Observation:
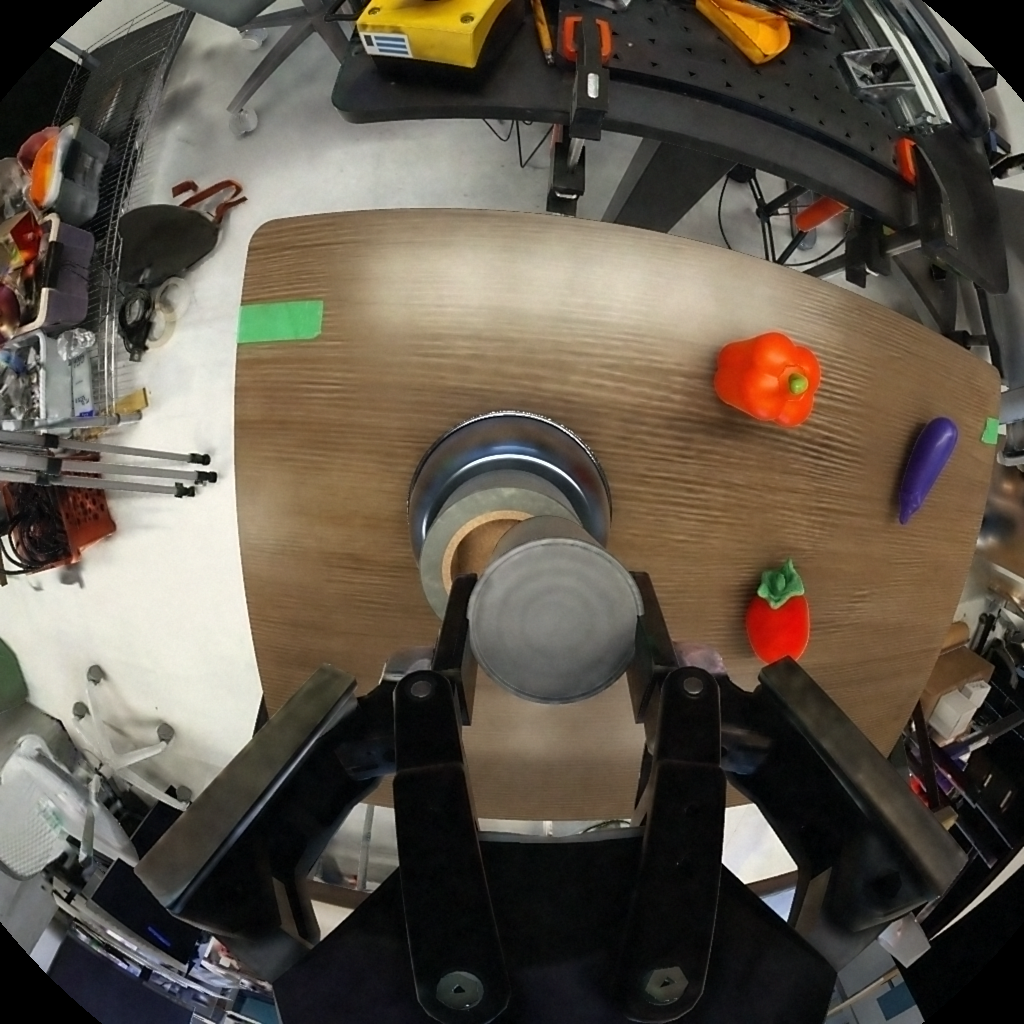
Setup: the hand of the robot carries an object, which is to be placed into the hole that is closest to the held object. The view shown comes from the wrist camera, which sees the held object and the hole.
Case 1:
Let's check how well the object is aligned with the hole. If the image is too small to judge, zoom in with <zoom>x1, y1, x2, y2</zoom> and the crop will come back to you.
<zoom>380, 490, 710, 820</zoom>
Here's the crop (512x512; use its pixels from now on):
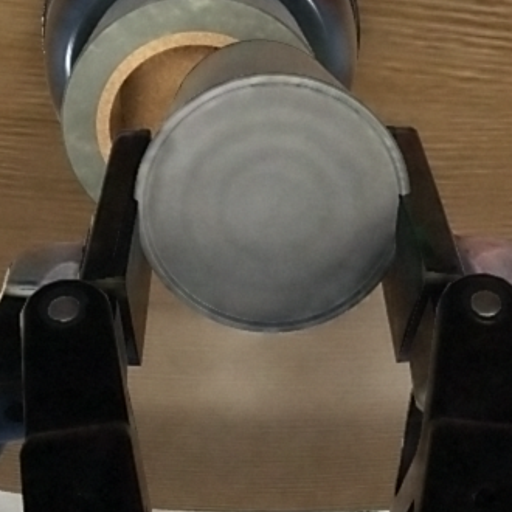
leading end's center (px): (258, 127)
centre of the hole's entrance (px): (197, 129)
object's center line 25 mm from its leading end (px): (262, 151)
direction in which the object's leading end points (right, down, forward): [0.04, -0.07, 1.00]
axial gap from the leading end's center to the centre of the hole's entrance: 0.0065 m
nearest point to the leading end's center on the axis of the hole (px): (196, 139)
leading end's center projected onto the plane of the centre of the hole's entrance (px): (256, 117)
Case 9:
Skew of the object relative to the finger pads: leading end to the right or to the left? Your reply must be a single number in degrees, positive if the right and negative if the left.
-1
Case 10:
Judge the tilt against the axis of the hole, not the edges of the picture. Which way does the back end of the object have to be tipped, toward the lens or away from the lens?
Away from the lens
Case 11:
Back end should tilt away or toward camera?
away
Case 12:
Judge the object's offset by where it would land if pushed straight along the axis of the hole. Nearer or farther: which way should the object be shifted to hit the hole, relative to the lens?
Farther
